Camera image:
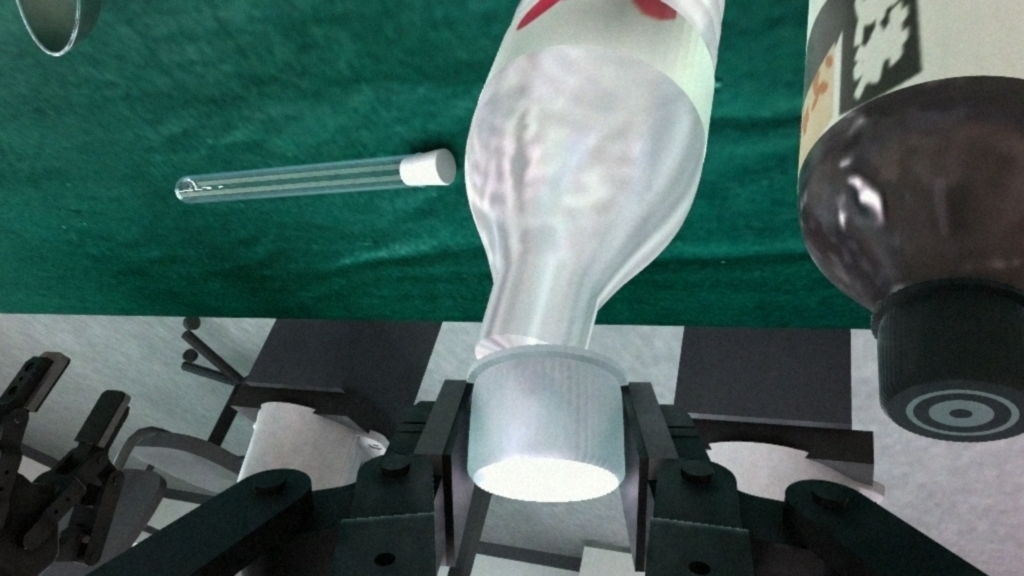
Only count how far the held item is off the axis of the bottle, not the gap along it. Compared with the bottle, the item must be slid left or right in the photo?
Left
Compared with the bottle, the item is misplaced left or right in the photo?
Right
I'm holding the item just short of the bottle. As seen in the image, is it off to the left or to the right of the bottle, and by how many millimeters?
To the right, 5.2 mm
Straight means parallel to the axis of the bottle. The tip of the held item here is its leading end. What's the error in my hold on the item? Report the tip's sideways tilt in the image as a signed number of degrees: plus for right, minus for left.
-11.7°
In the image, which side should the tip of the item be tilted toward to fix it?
Right
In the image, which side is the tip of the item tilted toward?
Left
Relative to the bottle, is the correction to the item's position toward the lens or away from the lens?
Away from the lens
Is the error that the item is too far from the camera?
No
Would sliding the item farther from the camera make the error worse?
No
